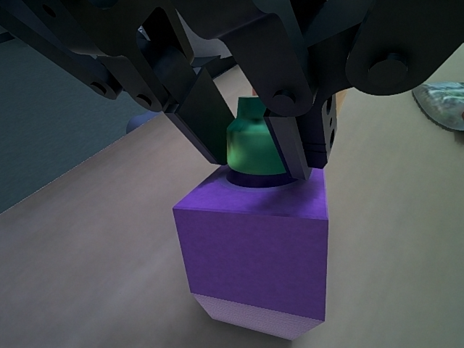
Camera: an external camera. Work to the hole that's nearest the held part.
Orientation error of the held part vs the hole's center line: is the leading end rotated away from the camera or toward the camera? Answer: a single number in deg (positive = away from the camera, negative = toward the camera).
0
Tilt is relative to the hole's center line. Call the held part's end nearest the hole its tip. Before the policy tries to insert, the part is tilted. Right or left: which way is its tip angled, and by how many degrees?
Left, 3 degrees
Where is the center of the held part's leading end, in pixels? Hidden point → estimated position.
[263, 162]
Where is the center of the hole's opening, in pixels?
[263, 172]
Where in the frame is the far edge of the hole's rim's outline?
[263, 161]
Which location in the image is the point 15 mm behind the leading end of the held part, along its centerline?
[263, 128]
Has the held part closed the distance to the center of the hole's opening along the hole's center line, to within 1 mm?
No
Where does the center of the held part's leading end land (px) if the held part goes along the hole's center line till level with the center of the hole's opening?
[263, 173]
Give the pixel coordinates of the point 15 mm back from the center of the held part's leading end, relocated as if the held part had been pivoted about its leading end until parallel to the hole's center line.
[260, 129]
